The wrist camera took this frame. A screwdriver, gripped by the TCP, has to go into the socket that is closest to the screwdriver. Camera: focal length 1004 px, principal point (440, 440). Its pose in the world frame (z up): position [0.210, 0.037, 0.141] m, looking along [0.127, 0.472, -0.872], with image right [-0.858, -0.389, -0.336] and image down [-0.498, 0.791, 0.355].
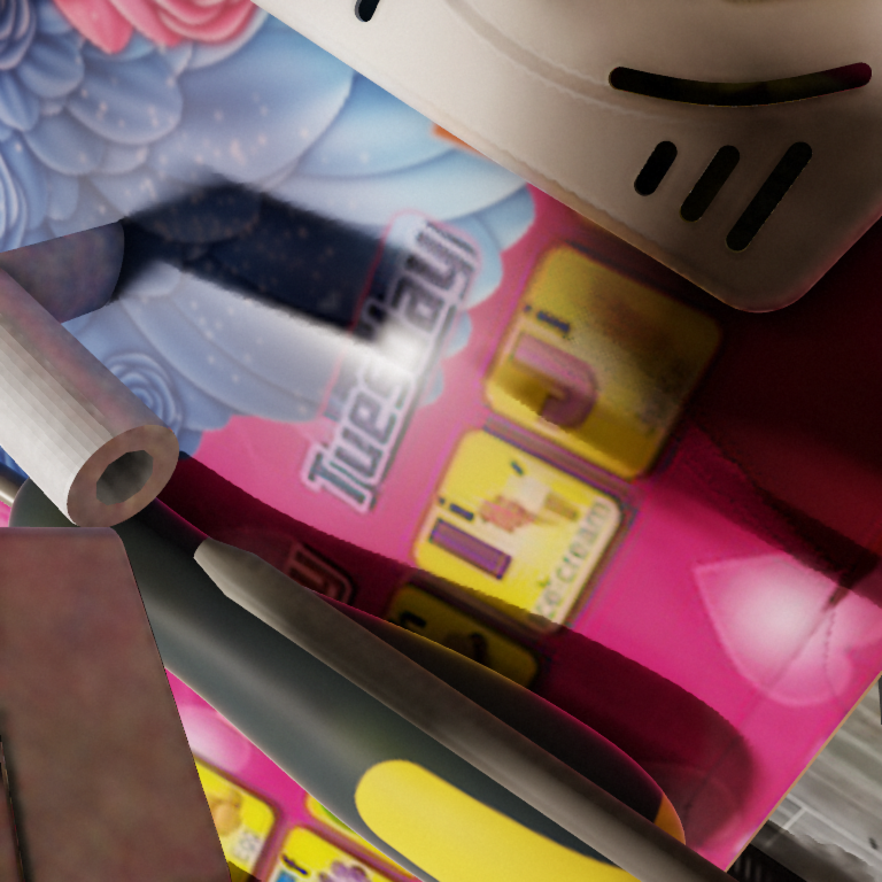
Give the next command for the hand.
Swing the screwdriver's back end 10 deg to the left and 12 deg toward the viewer, pivoting on its leading end. Shift the screwdriver 4 mm toward the viewer. Then slide it straight in.
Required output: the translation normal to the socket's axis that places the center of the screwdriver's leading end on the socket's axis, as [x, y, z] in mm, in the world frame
[0.9, -2.1, 2.8]
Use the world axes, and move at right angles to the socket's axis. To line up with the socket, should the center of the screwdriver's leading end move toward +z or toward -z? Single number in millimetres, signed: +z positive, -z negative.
3
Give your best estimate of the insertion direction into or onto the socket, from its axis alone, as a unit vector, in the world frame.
[0.95, 0.00, -0.31]
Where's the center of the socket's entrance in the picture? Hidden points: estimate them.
(125, 477)
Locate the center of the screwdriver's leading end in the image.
(201, 548)
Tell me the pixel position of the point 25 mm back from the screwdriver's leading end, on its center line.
(366, 661)
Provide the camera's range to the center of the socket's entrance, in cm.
13.3 cm
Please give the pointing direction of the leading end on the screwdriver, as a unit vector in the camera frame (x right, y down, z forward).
[-0.83, -0.53, 0.15]
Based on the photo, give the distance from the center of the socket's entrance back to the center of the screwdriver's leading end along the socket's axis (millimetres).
13
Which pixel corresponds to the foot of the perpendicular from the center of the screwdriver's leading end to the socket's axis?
(188, 541)
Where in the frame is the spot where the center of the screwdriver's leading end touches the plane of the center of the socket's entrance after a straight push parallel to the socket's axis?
(139, 485)
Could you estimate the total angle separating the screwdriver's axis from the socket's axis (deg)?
16
